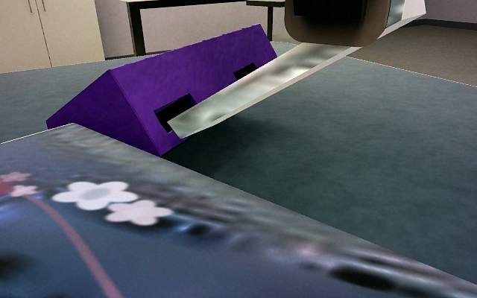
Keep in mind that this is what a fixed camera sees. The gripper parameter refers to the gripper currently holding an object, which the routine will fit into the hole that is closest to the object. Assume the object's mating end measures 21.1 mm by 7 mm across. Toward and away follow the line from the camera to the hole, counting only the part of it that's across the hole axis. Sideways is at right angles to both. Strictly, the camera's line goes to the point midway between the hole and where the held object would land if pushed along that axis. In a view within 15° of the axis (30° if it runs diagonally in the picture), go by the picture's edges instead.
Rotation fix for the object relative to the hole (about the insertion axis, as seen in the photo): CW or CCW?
CCW
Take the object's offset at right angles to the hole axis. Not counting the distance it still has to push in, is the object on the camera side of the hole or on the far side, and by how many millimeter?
On the camera side, 6.7 mm.
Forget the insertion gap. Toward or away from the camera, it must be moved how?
Away from the camera
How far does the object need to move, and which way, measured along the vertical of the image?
5.7 mm toward the top
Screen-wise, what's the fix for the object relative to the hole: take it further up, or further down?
Take it further up on the screen.
